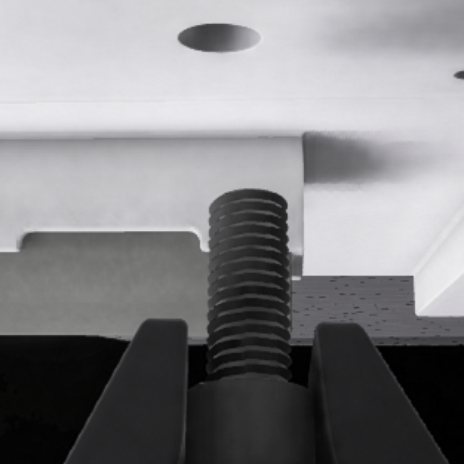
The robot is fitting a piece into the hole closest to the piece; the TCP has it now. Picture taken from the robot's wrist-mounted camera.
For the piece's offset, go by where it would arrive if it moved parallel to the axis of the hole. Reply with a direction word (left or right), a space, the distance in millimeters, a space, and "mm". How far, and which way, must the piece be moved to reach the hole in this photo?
left 3.1 mm
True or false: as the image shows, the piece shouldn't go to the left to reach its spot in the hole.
False
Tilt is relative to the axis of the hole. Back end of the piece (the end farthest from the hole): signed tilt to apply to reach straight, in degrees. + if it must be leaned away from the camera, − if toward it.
16°
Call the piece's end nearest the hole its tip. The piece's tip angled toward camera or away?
away
